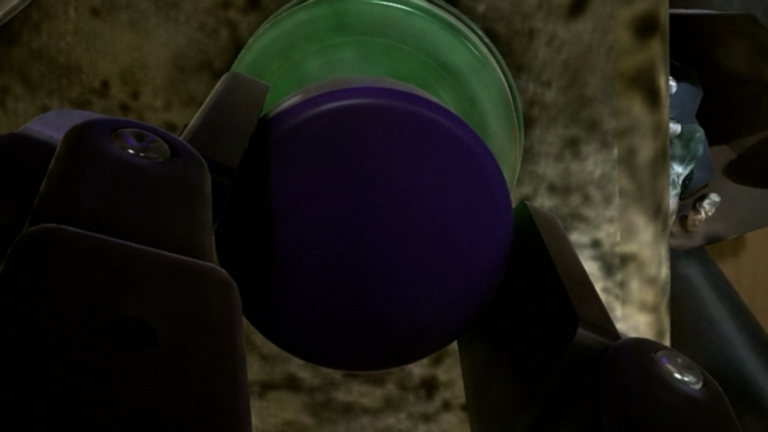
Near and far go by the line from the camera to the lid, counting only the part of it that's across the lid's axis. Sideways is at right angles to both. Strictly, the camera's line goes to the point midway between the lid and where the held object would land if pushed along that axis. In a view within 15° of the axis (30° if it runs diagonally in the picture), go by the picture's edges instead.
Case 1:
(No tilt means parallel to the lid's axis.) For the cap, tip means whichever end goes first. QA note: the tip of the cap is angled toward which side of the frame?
Left

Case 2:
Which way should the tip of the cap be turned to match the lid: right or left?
Right

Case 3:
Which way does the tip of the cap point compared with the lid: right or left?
Left

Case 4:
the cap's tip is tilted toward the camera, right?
no

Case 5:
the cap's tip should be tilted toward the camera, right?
yes

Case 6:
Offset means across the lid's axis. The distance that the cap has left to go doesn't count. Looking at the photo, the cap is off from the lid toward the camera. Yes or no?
Yes

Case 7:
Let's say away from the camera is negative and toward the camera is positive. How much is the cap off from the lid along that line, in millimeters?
+10.3 mm

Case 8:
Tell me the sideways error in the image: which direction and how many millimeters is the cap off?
Right, 3.6 mm

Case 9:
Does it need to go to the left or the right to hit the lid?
left

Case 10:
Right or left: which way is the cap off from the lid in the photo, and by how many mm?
Right, 3.6 mm
